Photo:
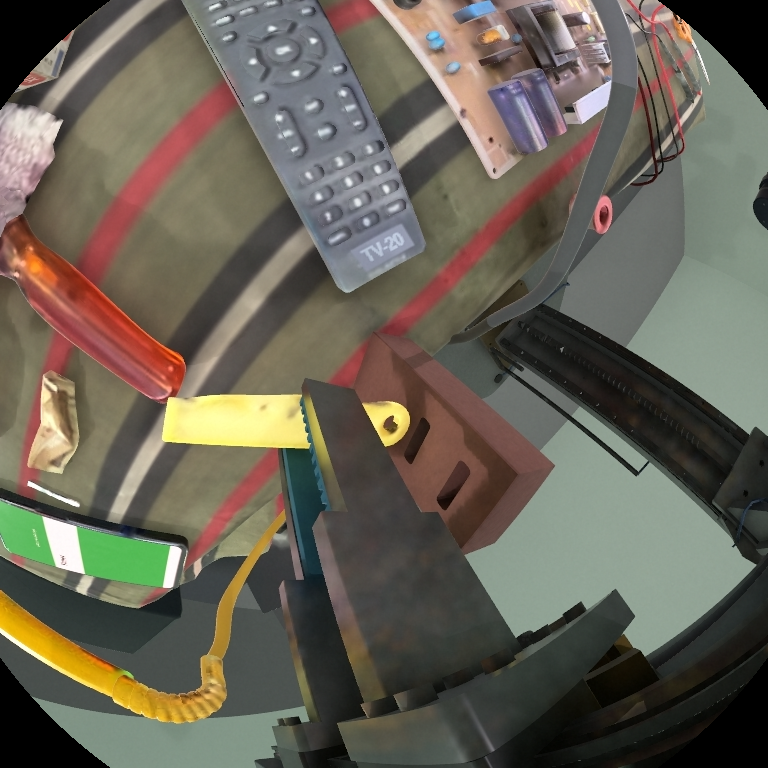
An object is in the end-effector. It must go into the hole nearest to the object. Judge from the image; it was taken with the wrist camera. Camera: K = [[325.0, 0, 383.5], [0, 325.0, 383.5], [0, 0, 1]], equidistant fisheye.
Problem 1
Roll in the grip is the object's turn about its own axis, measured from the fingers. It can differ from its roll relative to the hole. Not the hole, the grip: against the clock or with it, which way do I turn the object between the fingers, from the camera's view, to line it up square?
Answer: with
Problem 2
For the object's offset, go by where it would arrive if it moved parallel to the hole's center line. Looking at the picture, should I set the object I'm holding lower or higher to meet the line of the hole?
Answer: lower
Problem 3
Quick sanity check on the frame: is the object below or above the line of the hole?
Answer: Above
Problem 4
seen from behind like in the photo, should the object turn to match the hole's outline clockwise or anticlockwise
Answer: clockwise
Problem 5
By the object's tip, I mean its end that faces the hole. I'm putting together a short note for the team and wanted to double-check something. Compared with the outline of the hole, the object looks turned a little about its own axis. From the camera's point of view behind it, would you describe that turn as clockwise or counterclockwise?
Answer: Counterclockwise
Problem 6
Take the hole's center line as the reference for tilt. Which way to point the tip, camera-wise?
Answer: Toward the camera.
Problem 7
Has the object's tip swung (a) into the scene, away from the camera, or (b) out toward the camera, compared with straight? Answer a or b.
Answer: a
